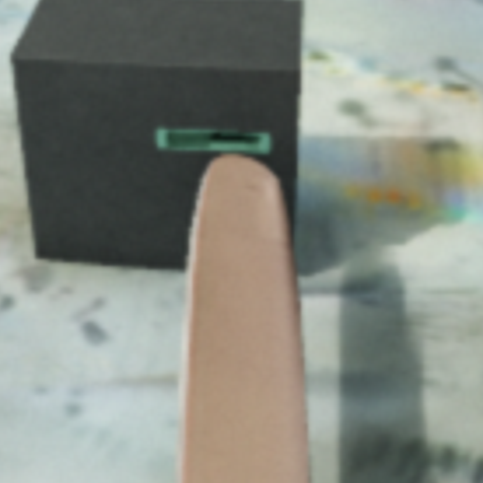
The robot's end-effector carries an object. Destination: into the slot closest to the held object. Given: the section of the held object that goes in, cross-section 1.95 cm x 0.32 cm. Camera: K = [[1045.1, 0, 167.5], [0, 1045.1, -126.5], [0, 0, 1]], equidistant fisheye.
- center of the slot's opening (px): [213, 141]
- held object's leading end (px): [242, 162]
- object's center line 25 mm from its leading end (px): [243, 246]
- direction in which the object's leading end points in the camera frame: [0.05, -0.42, 0.91]
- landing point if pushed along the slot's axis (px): [245, 140]

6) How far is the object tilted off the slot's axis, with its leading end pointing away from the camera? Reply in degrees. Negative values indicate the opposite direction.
-4

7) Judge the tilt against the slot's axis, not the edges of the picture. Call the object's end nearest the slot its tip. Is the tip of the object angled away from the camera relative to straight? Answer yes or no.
no

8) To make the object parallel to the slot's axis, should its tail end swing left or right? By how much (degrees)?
5° left

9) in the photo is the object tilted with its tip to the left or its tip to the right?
left

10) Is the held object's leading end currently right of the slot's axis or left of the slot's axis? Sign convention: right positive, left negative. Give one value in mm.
7

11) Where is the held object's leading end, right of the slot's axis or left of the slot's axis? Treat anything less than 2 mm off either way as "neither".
right

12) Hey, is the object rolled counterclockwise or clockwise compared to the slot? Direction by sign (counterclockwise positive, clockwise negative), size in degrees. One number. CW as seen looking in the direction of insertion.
-21

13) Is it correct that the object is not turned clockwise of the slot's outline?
No
